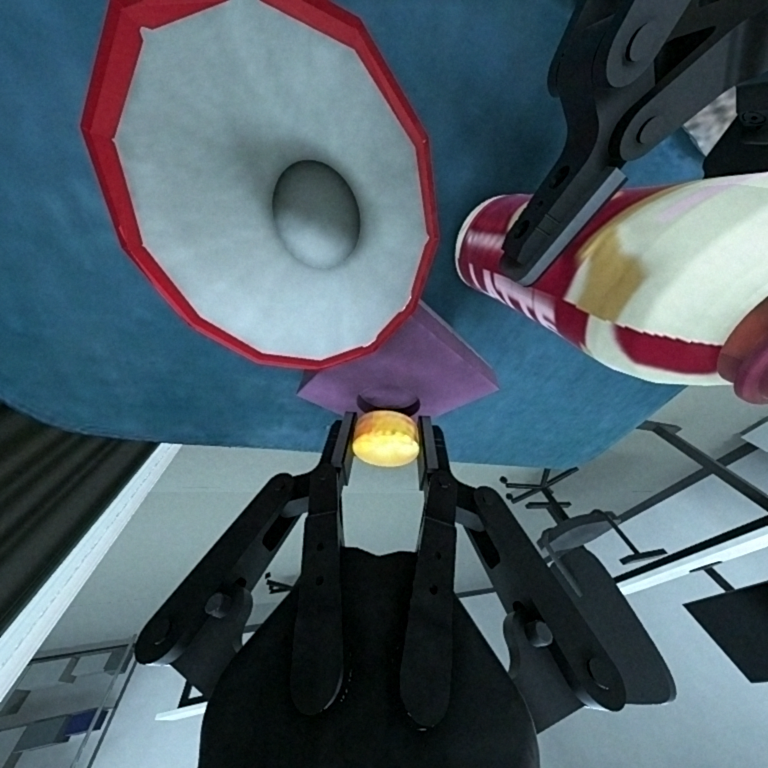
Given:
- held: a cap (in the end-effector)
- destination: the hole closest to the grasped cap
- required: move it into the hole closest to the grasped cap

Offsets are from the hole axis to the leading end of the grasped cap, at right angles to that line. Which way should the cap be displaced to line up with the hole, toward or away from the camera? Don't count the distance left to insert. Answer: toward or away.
away
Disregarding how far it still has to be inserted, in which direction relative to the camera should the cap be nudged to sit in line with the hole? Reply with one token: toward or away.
away
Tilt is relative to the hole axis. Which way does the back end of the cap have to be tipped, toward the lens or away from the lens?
Away from the lens
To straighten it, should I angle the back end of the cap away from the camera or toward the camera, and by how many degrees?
Away from the camera, 10 degrees
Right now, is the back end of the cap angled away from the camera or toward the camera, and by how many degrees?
Toward the camera, 10 degrees
